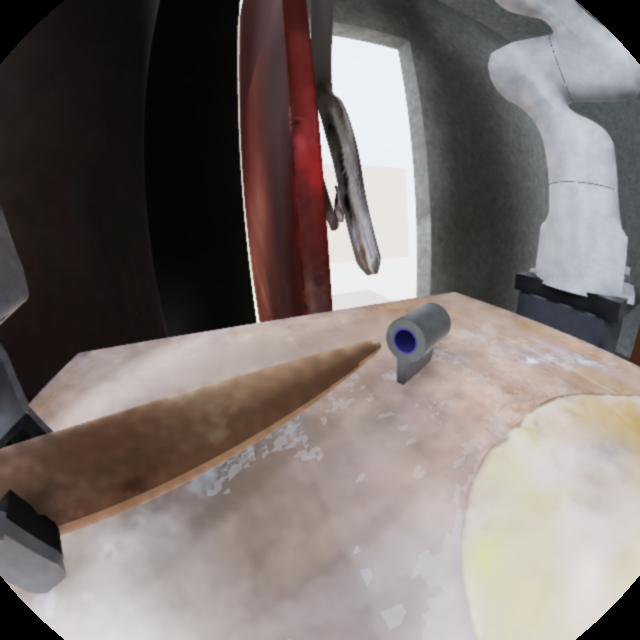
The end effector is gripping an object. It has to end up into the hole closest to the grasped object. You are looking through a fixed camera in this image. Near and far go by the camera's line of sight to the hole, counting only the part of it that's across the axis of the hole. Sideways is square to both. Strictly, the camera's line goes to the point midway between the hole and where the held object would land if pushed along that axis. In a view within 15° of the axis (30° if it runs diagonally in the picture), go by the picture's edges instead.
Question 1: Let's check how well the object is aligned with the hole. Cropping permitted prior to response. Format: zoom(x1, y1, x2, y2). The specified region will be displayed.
zoom(310, 260, 430, 380)
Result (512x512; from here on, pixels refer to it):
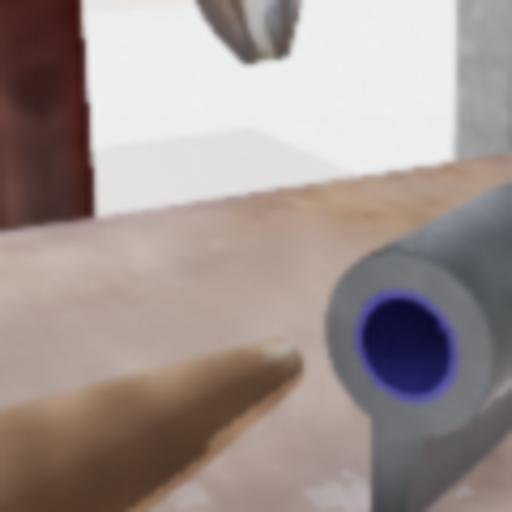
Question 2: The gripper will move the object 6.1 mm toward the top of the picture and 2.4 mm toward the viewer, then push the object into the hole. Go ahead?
Not yet. That move goes the wrong way. Shift the object 6.1 mm toward the bottom of the picture and 2.4 mm toward the viewer. Then guide it straight in.
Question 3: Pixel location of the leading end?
(286, 360)
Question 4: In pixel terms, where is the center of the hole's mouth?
(405, 347)
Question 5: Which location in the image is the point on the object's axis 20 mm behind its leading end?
(171, 420)
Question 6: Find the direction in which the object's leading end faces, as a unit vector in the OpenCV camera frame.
[0.72, -0.24, 0.65]
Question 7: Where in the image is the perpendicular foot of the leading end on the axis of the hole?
(329, 398)
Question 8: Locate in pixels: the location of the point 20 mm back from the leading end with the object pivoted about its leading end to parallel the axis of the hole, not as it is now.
(173, 427)
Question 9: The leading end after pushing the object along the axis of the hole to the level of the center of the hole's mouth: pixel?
(365, 313)
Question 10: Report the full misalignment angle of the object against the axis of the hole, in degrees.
2.0°
